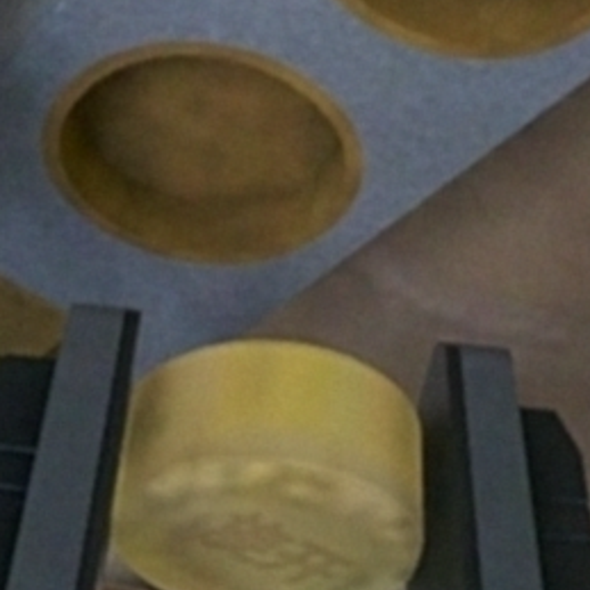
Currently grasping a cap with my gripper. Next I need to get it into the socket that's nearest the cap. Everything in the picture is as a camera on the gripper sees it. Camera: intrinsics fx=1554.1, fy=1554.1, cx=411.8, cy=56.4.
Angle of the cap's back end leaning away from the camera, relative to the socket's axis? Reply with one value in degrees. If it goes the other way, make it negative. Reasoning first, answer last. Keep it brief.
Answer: Leading end at (272, 421)
10 mm back along its center line: (263, 511)
If it were straight, that would be at (263, 508)
The difference has a component of 2.5 px away from the camera
At about 5.84 px/mm, that's 2.5 / 5.84 = 0.4 mm
Its back end leans asin(0.4 / 10) = 2° that way, so its leading end points toward the camera
Answer: 2
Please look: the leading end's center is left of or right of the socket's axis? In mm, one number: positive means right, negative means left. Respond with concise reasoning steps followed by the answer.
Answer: Leading end at (272, 421), socket at (202, 160)
Gap along the axis ≈ 35.4 mm
Pushed straight in, it lands at (298, 171)
Its miss has a component of 96.7 px right
Scale that way ≈ 8.54 px/mm
Offset = 96.7 / 8.54 = 11.3 mm
Answer: 11.3
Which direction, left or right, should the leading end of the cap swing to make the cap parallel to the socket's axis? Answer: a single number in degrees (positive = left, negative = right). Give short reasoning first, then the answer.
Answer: Leading end at (272, 421)
10 mm back along its center line: (263, 511)
If it were straight, that would be at (263, 508)
The difference has a component of 1.0 px right
At about 10.43 px/mm, that's 1.0 / 10.43 = 0.1 mm
Its back end leans asin(0.1 / 10) = 1° that way, so its leading end points left
Answer: -1
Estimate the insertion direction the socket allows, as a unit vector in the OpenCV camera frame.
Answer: [0.02, -0.66, 0.75]
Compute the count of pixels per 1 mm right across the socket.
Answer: 8.6
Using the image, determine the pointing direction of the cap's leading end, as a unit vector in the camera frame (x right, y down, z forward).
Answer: [0.02, -0.69, 0.72]
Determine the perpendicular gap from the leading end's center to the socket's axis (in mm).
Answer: 11.3 mm
